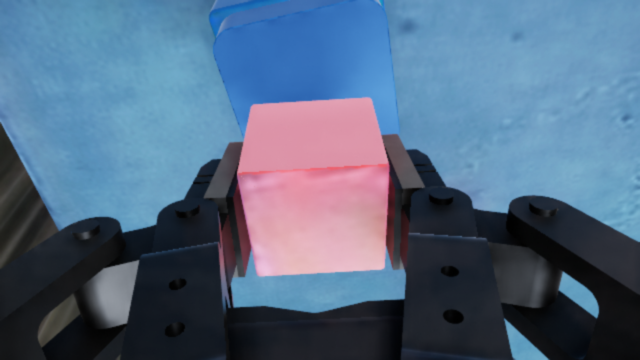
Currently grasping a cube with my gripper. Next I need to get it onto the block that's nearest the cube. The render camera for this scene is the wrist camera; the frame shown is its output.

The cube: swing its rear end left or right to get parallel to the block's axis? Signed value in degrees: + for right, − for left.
1
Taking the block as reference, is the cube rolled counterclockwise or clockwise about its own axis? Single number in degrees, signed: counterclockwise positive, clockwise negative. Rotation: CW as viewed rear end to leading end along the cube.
-9
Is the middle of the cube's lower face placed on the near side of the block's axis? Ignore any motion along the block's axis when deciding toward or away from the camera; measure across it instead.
no
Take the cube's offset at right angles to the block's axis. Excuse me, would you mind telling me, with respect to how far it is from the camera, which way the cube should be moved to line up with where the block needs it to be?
Nearer the camera
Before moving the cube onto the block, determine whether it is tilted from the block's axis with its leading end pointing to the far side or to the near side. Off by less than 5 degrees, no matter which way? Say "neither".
neither
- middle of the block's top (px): (312, 95)
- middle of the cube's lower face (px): (314, 150)
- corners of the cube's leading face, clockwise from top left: (250, 103), (371, 96), (370, 191), (265, 198)
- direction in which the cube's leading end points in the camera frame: [-0.03, -0.59, 0.81]
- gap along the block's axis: 32.2 mm
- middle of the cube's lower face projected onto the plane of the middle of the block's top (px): (310, 103)
